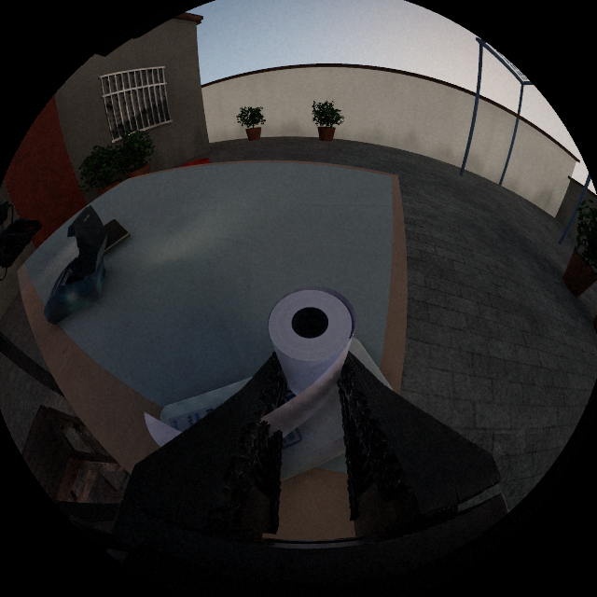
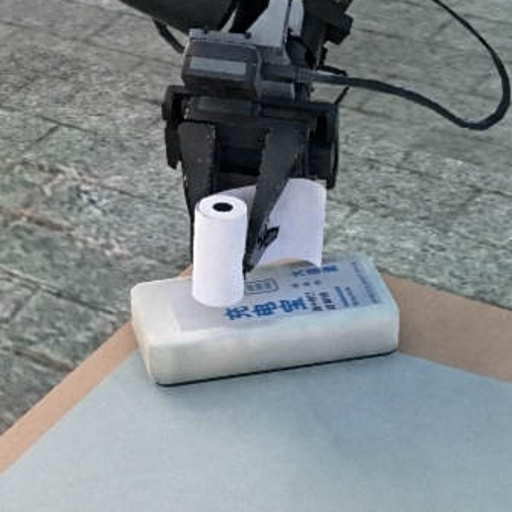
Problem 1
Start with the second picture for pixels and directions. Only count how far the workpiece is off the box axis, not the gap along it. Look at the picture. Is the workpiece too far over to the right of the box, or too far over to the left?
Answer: left
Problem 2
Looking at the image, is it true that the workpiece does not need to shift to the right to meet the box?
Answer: No
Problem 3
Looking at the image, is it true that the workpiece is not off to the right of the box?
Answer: Yes
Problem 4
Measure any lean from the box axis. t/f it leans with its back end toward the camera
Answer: false
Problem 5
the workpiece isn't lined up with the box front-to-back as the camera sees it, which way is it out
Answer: forward, toward the camera
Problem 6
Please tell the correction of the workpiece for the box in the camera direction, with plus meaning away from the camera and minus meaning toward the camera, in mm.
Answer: +2.2 mm
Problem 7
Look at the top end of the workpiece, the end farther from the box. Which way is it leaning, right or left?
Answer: Right
